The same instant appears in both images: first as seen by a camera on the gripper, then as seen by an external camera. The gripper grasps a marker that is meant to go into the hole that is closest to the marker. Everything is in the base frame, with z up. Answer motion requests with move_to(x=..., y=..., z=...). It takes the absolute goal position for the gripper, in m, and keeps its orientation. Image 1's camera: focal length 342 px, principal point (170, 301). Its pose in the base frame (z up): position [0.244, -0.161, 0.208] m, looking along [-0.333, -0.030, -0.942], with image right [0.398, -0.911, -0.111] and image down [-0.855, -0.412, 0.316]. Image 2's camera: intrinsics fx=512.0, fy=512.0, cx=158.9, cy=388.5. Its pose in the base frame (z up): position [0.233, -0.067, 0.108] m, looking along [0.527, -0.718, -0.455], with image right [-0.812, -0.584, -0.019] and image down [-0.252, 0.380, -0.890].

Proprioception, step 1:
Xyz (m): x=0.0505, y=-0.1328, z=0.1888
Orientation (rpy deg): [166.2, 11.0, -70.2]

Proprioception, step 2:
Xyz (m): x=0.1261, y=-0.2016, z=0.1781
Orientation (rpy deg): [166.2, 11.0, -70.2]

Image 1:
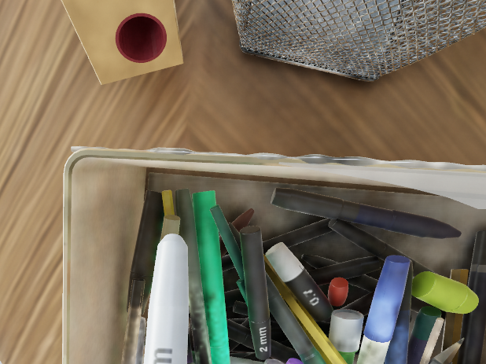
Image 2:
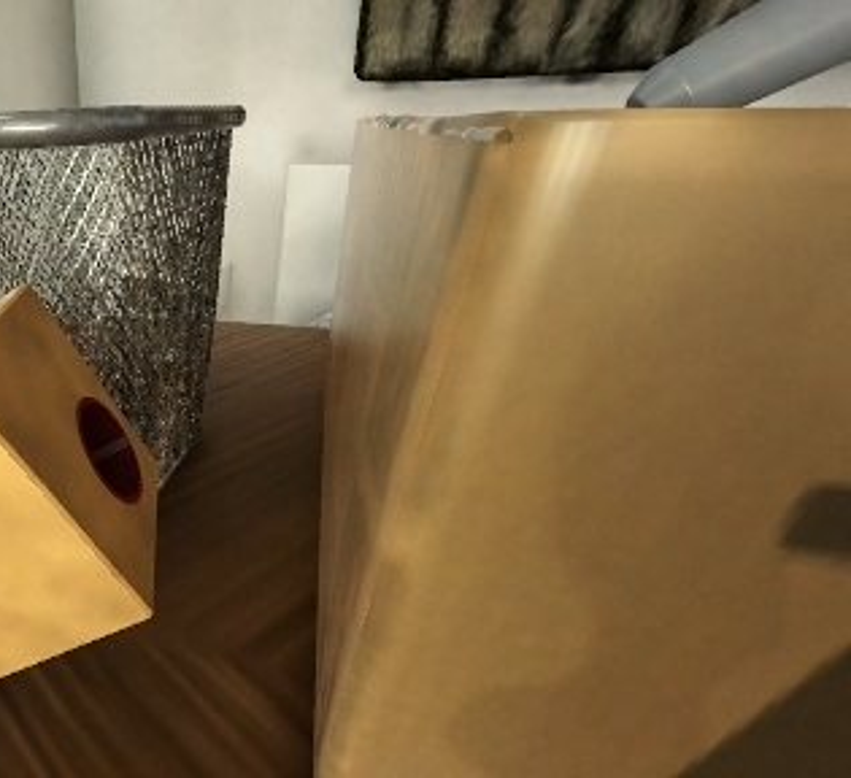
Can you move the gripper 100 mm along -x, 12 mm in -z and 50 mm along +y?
move_to(x=0.0261, y=-0.1516, z=0.1661)
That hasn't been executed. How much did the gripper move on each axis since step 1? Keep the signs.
x=0.0756, y=-0.0688, z=-0.0107
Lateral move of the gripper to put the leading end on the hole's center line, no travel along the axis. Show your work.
Now at x=0.1261, y=-0.2016, z=0.1781
Move by x=-0.0047, y=0.0013, z=-0.0054
x: 0.1261 - 0.0047 = 0.1214
y: -0.2016 + 0.0013 = -0.2003
z: 0.1781 - 0.0054 = 0.1727
Final answer: move_to(x=0.1214, y=-0.2003, z=0.1727)
